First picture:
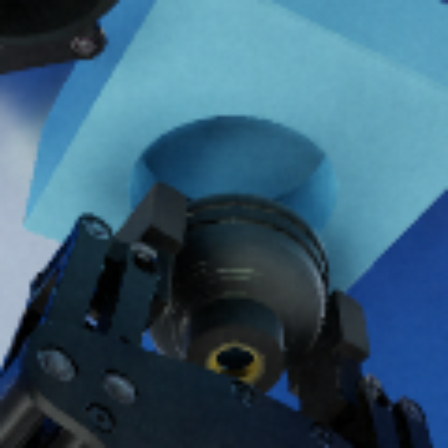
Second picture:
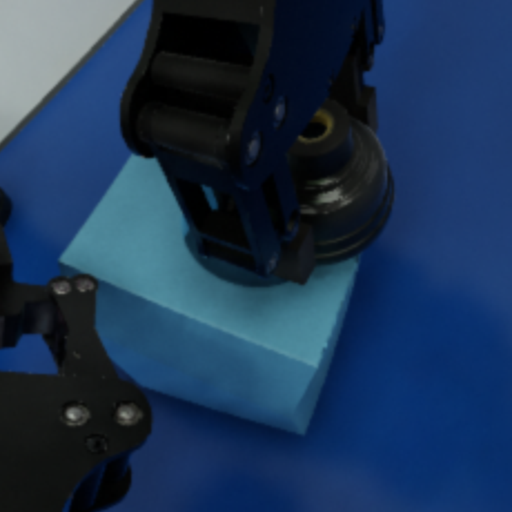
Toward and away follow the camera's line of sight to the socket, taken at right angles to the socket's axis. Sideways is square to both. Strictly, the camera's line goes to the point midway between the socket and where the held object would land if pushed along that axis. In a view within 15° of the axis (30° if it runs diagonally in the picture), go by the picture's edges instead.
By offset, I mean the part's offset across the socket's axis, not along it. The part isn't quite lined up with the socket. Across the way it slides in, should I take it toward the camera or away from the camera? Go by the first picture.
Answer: toward

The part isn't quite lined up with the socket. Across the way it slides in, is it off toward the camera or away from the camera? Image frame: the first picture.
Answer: away

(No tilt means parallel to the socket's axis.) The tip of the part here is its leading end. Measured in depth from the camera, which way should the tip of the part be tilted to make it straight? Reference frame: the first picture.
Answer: Toward the camera

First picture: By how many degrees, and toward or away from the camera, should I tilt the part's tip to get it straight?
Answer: 15 degrees, toward the camera.

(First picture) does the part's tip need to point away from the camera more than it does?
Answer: no
